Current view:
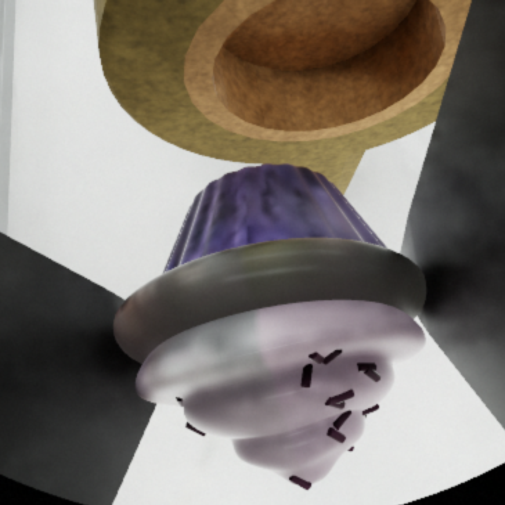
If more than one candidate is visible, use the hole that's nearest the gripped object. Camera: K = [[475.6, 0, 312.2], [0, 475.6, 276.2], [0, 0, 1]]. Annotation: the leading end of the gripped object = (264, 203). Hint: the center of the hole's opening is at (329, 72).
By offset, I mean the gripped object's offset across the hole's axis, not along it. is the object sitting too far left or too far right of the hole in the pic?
too far left
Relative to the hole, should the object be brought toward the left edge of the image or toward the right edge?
It should be brought toward the right edge.
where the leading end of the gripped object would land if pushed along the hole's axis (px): (250, 119)
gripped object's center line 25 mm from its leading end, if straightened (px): (284, 325)
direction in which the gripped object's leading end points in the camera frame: [-0.18, -0.91, 0.36]
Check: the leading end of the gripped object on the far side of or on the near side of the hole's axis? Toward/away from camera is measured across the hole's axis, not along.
far side
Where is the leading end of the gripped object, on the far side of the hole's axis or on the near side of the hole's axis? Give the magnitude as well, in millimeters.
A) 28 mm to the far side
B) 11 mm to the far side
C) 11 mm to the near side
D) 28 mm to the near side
B
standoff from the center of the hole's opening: 19 mm
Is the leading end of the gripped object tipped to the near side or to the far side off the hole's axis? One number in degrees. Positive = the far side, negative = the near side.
11.1
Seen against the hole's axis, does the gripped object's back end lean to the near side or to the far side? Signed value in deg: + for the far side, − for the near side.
-11.1
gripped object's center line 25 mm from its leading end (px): (283, 321)
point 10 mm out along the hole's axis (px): (338, 121)
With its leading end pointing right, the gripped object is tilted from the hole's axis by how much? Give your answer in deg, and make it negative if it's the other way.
-1.1
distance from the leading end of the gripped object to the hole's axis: 20 mm
